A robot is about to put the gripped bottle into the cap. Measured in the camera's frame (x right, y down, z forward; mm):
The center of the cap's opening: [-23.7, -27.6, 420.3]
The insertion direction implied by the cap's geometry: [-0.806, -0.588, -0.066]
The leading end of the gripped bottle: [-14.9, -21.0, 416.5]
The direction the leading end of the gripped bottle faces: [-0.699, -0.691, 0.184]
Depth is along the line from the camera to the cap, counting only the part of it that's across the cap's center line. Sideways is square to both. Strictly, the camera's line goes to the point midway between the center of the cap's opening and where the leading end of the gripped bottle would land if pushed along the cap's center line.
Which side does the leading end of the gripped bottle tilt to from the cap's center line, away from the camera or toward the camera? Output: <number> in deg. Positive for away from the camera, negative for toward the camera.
15

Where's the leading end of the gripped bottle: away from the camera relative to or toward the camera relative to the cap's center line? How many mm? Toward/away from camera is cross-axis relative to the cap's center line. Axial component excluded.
toward, 5 mm

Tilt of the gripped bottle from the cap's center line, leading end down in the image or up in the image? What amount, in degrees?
up, 8°
